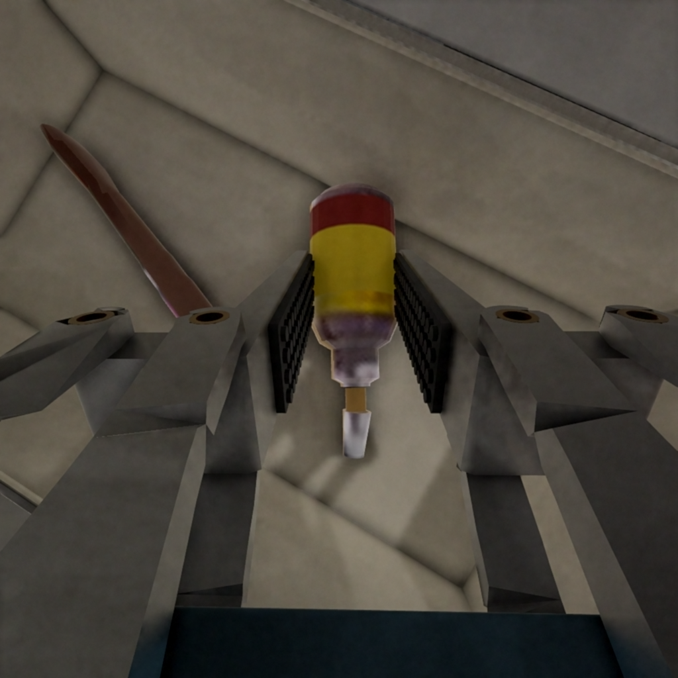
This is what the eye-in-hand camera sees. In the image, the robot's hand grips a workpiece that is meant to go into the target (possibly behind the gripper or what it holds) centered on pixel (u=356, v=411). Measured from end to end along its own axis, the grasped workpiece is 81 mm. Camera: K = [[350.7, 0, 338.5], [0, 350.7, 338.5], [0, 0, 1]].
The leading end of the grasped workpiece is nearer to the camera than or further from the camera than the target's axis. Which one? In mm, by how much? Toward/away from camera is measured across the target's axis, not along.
Unclear from this view: probably between 6.0 mm nearer and 4.0 mm further. I'd look again from closer, or from another side.
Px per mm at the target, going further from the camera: 0.4
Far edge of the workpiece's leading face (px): (356, 410)
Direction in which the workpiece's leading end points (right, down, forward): [0.02, 0.99, -0.12]
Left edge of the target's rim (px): (345, 409)
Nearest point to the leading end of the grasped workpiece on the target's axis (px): (356, 409)
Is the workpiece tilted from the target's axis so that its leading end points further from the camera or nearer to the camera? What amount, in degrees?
Nearer, 4°
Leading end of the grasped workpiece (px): (356, 410)
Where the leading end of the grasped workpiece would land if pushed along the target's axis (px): (355, 412)
